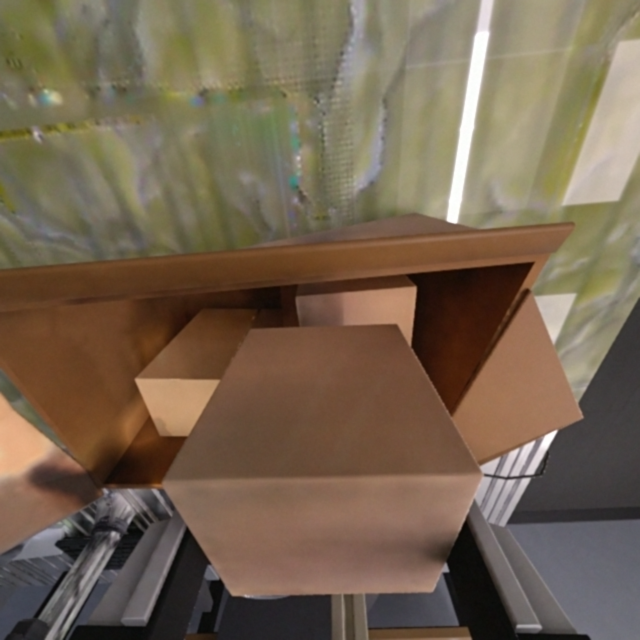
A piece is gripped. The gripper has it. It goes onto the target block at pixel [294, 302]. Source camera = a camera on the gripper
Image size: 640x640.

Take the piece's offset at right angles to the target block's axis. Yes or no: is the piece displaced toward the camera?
Yes

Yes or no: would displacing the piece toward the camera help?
No

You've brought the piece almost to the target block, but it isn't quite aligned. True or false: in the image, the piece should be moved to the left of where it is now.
True

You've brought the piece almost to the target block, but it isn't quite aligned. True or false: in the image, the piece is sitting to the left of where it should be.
False

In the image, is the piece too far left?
No
